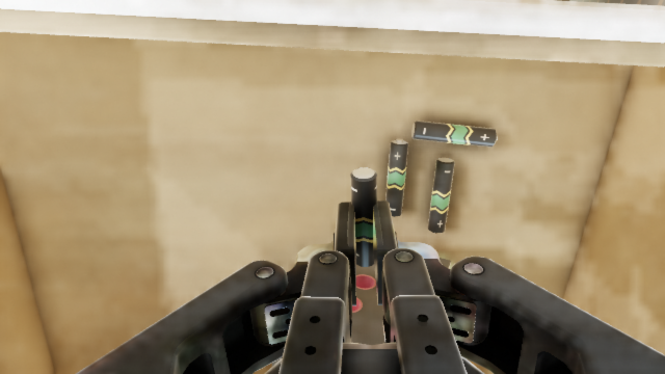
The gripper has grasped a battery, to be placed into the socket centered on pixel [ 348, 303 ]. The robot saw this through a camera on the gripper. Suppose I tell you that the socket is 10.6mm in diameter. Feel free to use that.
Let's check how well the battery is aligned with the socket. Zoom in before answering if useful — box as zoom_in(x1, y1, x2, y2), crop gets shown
zoom_in(270, 154, 490, 374)
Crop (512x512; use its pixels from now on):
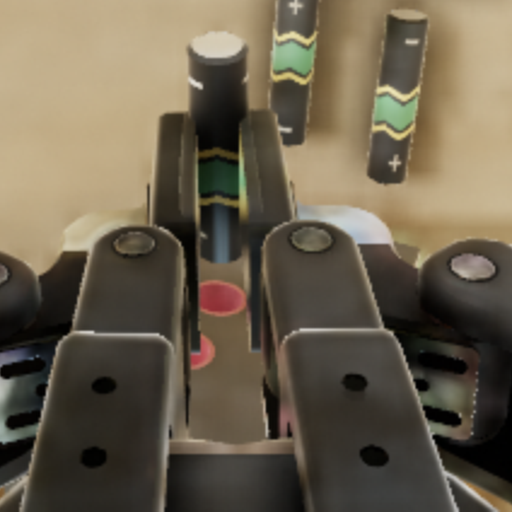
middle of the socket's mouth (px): (182, 349)
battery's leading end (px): (220, 252)

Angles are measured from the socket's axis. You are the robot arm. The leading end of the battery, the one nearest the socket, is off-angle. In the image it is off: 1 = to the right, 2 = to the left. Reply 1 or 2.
1
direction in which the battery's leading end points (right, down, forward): [0.05, 0.84, 0.54]
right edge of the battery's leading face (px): (244, 253)

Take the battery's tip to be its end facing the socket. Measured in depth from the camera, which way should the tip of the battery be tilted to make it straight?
Toward the camera

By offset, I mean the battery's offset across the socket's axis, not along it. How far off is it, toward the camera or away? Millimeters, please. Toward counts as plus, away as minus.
+5.5 mm

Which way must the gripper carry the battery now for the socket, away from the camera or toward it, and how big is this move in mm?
Away from the camera, 5.5 mm.

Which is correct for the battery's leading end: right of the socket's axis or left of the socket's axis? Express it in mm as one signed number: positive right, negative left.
5.7

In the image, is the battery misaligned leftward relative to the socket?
No
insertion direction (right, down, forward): [-0.04, 0.92, 0.38]
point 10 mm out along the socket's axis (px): (185, 306)
